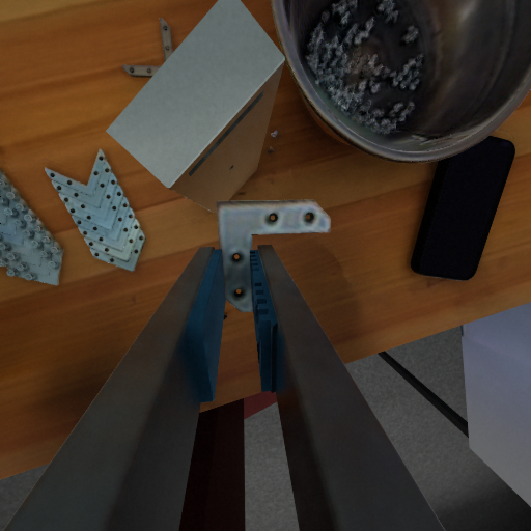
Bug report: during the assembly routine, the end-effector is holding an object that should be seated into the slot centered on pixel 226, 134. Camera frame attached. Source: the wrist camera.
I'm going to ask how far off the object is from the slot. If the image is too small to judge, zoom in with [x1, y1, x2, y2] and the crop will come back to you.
[50, 20, 350, 320]
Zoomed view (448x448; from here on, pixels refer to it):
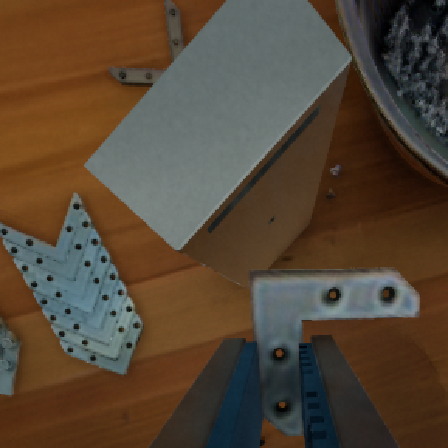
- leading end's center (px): [248, 270]
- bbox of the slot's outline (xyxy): [206, 102, 321, 233]
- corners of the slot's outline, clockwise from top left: [321, 102], [319, 113], [210, 233], [206, 229]
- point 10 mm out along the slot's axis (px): [292, 202]
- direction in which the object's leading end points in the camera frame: [-0.72, -0.66, -0.21]
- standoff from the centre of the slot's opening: 1.37 cm
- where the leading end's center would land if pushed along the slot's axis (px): [205, 229]
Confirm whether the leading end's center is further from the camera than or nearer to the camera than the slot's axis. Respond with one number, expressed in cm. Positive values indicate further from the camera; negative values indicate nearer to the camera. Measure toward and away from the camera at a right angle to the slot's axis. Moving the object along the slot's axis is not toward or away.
-0.51
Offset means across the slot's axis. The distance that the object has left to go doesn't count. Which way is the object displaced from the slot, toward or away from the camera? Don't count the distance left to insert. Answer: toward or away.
toward
